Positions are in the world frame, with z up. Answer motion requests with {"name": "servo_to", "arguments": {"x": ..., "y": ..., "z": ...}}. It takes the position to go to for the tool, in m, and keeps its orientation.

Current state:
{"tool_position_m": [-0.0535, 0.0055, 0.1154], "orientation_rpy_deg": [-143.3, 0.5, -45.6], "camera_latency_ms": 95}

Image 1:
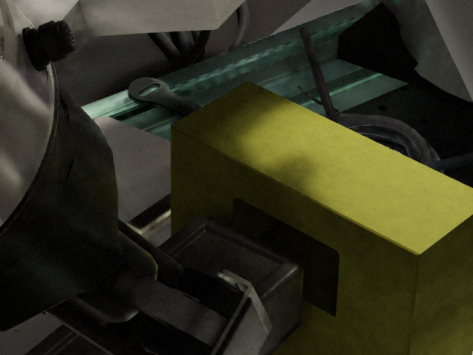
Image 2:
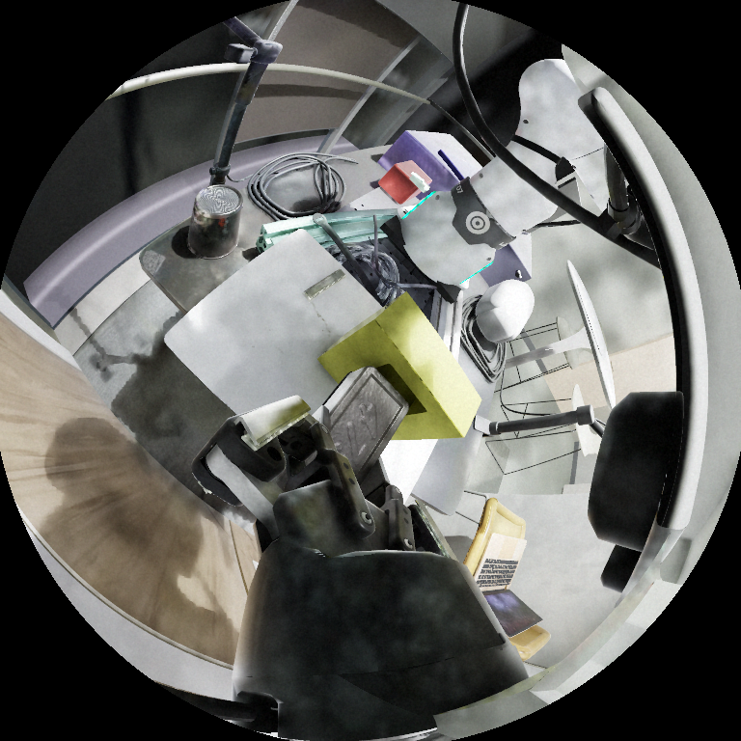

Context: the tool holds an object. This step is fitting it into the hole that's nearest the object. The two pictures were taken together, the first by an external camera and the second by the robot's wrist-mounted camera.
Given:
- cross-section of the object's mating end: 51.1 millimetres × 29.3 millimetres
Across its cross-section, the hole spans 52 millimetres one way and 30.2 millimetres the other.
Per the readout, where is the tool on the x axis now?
-0.0535 m
